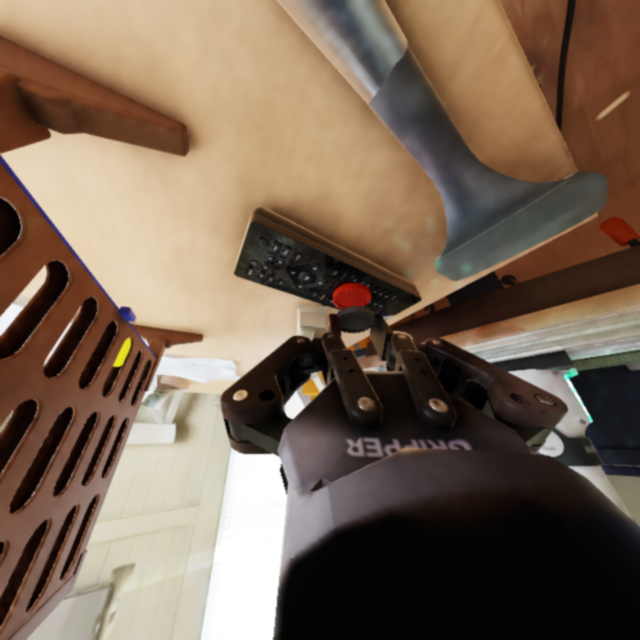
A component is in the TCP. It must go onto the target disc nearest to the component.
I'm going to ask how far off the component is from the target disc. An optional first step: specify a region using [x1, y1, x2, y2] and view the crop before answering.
[300, 260, 400, 360]
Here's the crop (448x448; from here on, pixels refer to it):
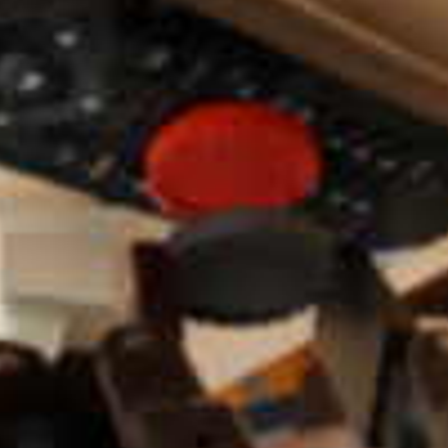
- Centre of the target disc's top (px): (232, 180)
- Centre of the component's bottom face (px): (243, 256)
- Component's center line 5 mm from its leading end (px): (245, 279)
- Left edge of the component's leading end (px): (155, 266)
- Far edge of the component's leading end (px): (248, 302)
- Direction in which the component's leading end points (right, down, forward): [0.01, -0.84, 0.55]
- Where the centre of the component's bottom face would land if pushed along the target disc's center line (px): (234, 180)
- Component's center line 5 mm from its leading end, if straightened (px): (246, 280)
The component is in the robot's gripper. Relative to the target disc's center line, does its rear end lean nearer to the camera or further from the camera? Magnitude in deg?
4.2° nearer
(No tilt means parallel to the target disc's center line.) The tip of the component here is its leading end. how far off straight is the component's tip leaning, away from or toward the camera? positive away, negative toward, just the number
+4.2°
